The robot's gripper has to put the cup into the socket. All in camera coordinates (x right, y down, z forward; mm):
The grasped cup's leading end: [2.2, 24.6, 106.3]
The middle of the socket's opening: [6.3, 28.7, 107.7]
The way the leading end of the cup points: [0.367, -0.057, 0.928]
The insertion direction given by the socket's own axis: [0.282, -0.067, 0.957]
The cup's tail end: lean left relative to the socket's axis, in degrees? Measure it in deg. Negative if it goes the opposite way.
+5.2
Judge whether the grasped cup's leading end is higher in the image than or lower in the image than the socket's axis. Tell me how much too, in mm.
Higher, 4.1 mm
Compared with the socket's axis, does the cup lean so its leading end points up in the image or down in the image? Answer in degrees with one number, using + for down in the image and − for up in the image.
+0.4
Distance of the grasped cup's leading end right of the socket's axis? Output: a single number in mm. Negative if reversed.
-3.7
